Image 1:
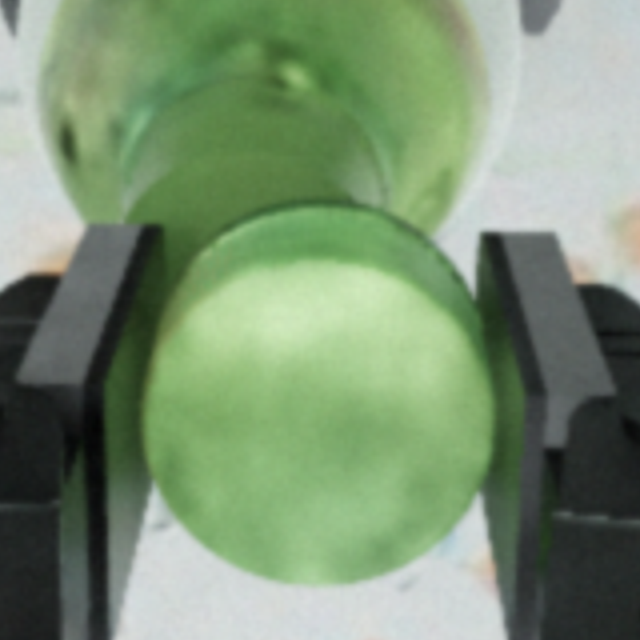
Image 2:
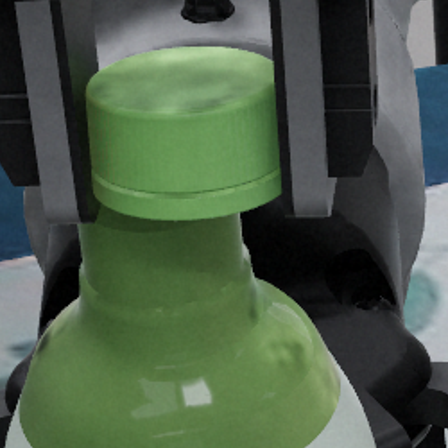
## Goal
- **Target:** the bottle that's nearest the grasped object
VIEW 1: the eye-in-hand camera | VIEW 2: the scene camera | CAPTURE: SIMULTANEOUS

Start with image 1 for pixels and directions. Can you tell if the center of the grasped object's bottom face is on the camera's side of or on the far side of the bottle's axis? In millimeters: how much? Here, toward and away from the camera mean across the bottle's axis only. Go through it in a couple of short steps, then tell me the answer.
Image 1: leading end at [320, 355], bottle at [247, 274]
Image 2: leading end at [193, 182], bottle at [155, 186]
Let g be the gap along the axis, d the offset away from image 1's camera, and s the offset to the right in image 1
s ≈ 7.3 mm
In image 1 it looks 6.7 mm out along the axis: 0.48 g + 0.87 d - 0.04 s = 6.7
In image 2 it looks 0.0 mm out along the axis: 0.85 g - 0.51 d - 0.13 s = 0.0
Solving: g = 4.5 mm, d = 5.6 mm
=> 5.6 mm to the far side
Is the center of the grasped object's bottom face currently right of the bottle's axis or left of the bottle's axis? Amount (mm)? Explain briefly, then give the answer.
Leading end at [320, 355], bottle at [247, 274]
Gap along the axis ≈ 4.5 mm
Pushed straight on, it lands at [321, 330]
Its miss has a component of 77.8 px right
Scale that way ≈ 10.59 px/mm
Offset = 77.8 / 10.59 = 7.3 mm
=> 7.3 mm right
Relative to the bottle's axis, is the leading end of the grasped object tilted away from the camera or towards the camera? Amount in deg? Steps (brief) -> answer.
Leading end at [320, 355]
10 mm back along its center line: [319, 397]
If it were straight, that would be at [318, 415]
The difference has a component of 17.6 px towards the camera
At about 9.79 px/mm, that's 17.6 / 9.79 = 1.8 mm
Its tail end leans asin(1.8 / 10) = 10° that way, so its leading end points away from the camera
=> 10 degrees away
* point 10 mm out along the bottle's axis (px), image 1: [240, 328]
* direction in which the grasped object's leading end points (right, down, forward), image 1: [0.01, -0.21, 0.98]
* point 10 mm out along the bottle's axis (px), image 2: [148, 131]
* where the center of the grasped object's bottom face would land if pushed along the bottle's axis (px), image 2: [196, 206]
